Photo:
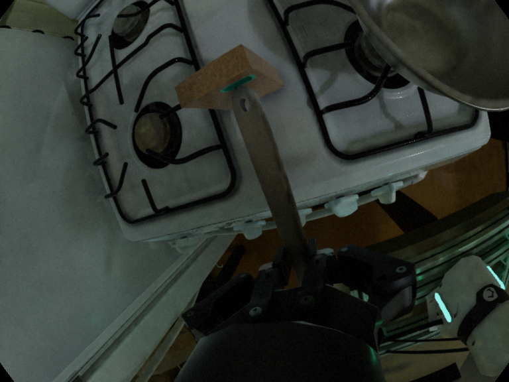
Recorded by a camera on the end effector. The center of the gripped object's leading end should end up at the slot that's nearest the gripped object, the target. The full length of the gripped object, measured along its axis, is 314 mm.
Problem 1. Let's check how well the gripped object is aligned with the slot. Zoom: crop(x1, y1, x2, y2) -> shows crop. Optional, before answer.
crop(190, 30, 340, 180)
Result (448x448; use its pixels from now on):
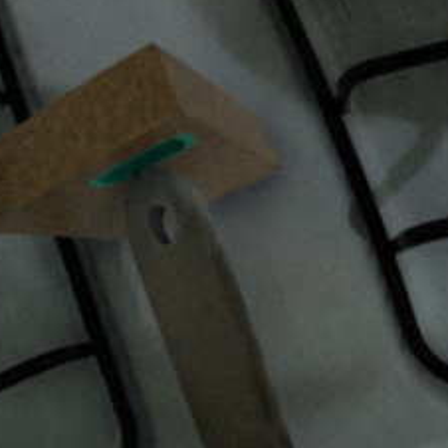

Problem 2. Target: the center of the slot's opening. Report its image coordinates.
(142, 162)

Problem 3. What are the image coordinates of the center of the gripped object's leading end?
(147, 171)

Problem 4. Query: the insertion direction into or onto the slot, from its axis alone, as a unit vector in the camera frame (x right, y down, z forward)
[-0.34, -0.93, -0.16]

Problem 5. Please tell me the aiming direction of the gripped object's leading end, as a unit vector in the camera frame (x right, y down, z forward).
[-0.33, -0.93, -0.14]

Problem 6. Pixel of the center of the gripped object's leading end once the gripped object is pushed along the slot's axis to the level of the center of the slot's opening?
(146, 167)

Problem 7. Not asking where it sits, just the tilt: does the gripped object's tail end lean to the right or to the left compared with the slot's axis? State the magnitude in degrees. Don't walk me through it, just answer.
0°

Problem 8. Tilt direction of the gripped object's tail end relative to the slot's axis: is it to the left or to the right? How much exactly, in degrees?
0°

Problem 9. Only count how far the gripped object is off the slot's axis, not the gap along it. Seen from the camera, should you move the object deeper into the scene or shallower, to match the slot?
Shallower

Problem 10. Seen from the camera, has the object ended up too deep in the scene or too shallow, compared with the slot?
Too deep

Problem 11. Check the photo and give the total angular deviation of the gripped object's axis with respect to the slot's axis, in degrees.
1
